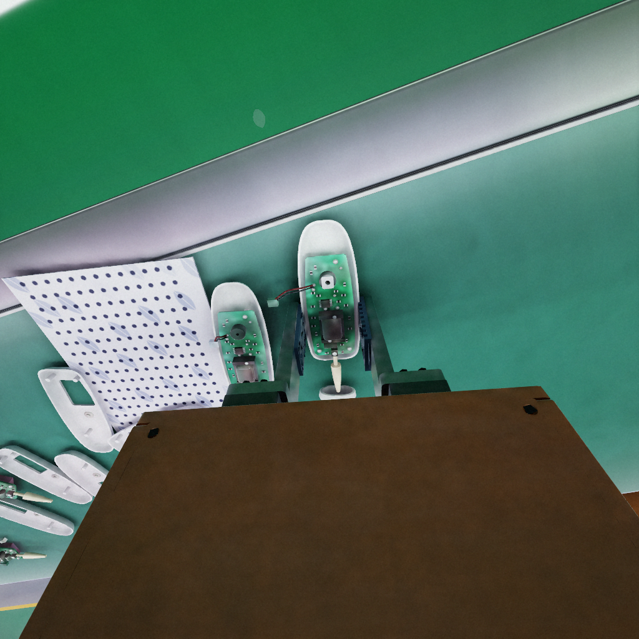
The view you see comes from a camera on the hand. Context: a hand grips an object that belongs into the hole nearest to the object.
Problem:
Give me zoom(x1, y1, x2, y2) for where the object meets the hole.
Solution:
zoom(300, 340, 400, 440)
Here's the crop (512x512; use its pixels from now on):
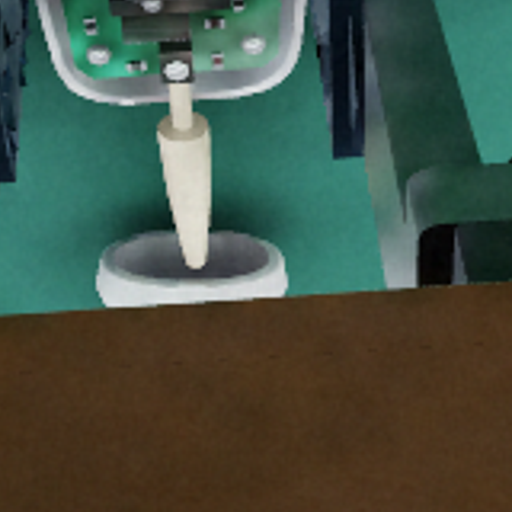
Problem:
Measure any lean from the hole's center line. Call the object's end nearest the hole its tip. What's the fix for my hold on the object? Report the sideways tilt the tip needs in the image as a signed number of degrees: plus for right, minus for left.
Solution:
-5°
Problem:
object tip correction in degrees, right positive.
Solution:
-5
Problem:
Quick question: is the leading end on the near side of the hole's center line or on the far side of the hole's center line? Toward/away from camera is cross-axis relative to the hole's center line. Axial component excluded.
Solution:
near side
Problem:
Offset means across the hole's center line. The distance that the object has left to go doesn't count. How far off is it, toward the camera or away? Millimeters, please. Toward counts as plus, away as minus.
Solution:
+2 mm
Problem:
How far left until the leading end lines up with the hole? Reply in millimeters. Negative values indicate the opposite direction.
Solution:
1
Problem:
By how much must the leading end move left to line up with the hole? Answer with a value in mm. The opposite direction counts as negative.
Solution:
1
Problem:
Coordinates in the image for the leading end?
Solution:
(195, 260)
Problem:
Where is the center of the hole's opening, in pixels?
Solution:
(191, 256)
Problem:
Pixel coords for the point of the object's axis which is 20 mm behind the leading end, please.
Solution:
(185, 152)
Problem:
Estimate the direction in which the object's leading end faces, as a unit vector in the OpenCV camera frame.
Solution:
[0.10, 0.85, 0.52]
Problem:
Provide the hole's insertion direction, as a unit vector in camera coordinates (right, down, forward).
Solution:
[0.02, 0.86, 0.52]
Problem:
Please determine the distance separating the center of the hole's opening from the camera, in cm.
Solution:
23.2 cm
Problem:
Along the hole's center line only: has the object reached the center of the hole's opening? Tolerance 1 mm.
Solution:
yes
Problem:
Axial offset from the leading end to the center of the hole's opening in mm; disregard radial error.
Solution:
1 mm
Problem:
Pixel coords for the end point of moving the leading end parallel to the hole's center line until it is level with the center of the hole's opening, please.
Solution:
(195, 264)
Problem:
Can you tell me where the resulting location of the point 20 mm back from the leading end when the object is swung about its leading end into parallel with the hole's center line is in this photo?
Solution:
(197, 151)
